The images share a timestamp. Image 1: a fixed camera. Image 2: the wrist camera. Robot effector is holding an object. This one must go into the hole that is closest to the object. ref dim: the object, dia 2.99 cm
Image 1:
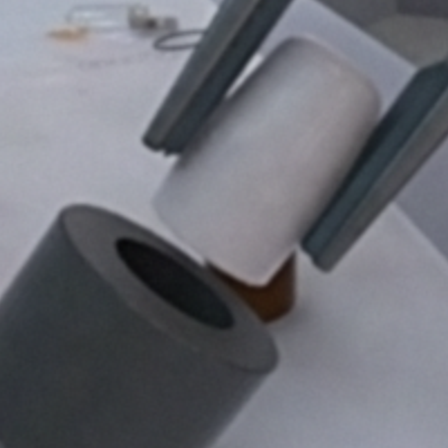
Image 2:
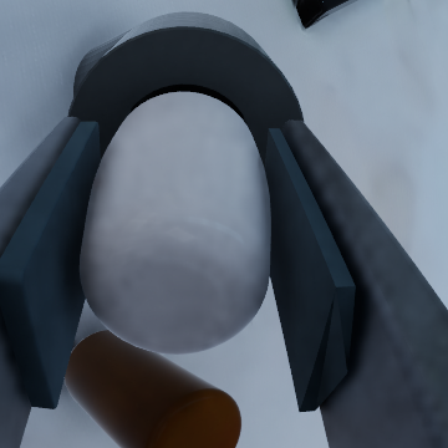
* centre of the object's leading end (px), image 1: (208, 239)
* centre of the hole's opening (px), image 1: (176, 282)
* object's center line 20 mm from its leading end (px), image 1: (267, 162)
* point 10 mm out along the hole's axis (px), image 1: (203, 245)
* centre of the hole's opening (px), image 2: (184, 150)
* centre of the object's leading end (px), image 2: (183, 162)
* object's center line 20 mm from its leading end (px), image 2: (179, 208)
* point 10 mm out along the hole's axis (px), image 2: (183, 168)
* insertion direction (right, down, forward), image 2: [0.04, -0.40, 0.92]
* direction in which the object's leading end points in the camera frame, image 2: [0.05, -0.37, 0.93]
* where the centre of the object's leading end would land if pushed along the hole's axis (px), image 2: (185, 141)
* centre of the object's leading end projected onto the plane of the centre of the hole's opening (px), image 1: (174, 284)
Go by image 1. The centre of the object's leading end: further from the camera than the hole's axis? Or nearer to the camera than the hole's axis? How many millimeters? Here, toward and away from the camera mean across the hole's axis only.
nearer, 2 mm
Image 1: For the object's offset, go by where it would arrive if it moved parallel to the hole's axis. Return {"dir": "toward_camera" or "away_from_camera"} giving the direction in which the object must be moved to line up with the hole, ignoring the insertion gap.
{"dir": "away_from_camera"}
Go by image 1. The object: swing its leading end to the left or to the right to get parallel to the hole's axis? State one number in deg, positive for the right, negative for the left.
1
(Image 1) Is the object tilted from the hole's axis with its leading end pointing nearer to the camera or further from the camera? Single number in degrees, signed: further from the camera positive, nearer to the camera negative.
2
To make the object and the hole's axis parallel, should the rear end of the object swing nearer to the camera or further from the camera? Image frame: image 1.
further
